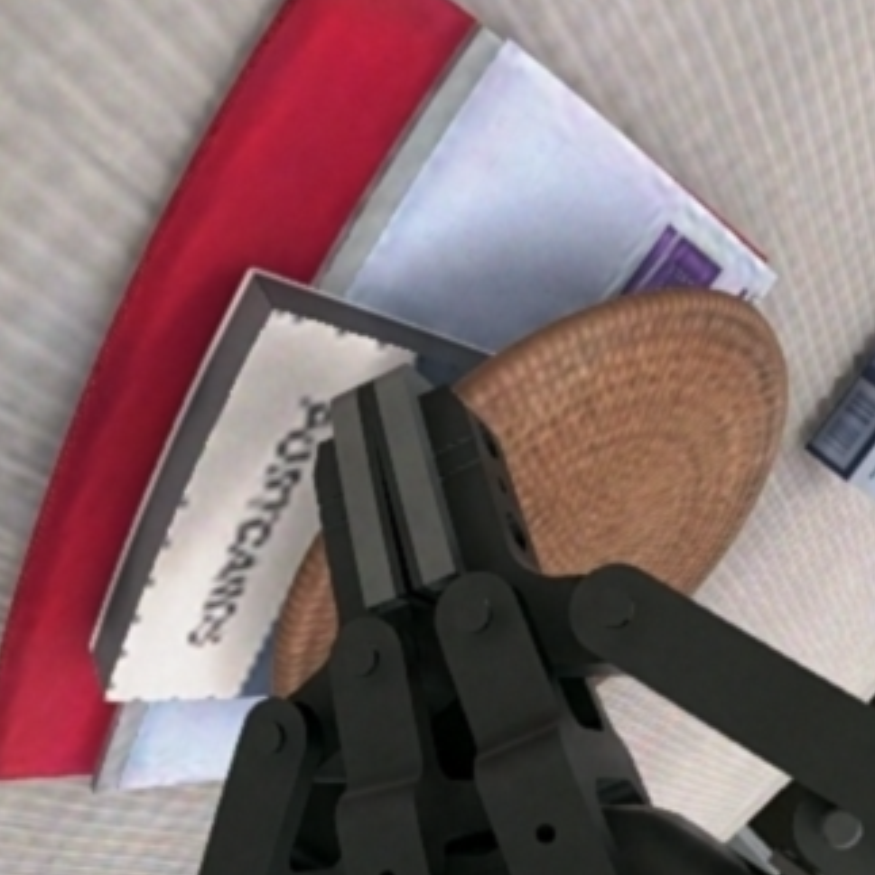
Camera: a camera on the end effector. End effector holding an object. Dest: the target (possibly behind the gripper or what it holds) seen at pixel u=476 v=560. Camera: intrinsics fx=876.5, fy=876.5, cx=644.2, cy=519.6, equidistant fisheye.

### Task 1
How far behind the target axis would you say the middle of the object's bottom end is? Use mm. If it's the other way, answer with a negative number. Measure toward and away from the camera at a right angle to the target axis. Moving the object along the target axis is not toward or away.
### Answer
9

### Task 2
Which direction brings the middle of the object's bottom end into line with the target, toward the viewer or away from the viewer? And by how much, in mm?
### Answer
Toward, 9 mm

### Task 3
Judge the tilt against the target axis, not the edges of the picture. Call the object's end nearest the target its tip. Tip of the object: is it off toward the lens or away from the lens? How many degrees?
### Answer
Toward the lens, 3°

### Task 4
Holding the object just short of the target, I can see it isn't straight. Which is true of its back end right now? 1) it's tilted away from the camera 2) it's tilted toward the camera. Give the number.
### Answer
1

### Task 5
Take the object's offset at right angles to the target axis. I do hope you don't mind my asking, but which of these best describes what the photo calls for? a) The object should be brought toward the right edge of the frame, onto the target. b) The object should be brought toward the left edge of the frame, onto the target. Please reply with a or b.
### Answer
b

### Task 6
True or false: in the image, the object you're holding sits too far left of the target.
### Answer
False

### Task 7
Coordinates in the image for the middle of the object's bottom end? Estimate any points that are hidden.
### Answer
(557, 557)

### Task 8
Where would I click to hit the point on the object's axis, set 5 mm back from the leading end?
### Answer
(569, 570)

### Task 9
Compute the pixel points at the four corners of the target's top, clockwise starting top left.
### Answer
(275, 303), (739, 461), (577, 680), (102, 703)

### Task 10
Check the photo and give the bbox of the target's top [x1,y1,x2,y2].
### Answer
[102, 303, 739, 703]

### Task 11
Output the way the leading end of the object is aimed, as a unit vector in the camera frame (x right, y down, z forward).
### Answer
[-0.65, -0.63, 0.42]

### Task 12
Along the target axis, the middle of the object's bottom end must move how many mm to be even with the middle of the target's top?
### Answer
10 mm

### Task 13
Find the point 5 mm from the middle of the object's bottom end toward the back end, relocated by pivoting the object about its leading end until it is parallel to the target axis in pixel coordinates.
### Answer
(568, 570)

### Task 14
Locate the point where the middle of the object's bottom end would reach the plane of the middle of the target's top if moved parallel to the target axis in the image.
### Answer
(535, 533)
